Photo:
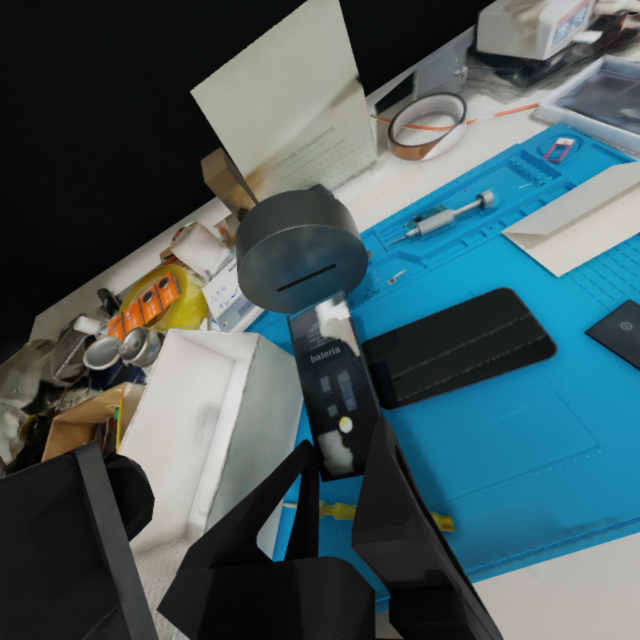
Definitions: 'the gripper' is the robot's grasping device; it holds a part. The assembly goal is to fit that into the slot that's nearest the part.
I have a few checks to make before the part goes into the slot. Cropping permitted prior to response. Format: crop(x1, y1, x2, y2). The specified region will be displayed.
crop(150, 220, 470, 540)
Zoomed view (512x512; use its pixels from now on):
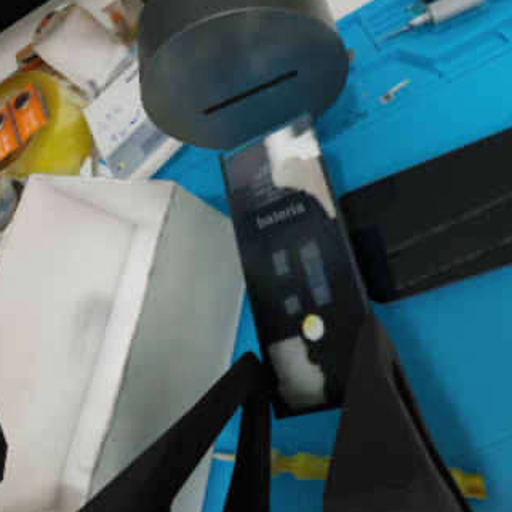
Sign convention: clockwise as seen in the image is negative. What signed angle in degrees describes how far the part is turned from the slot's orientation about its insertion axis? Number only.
9
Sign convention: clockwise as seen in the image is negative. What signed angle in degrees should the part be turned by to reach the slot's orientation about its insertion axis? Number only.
-9
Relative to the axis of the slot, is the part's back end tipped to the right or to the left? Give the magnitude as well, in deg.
1° right
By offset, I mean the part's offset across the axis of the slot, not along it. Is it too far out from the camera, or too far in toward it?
Too far out from the camera, 4.7 mm.
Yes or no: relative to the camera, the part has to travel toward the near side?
Yes
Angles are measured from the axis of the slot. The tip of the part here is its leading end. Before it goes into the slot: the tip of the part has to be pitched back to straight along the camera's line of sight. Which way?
Away from the lens
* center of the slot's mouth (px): [248, 93]
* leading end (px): [261, 134]
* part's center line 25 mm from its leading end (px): [275, 186]
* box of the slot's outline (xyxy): [200, 69, 298, 115]
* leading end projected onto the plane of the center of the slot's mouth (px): [253, 99]
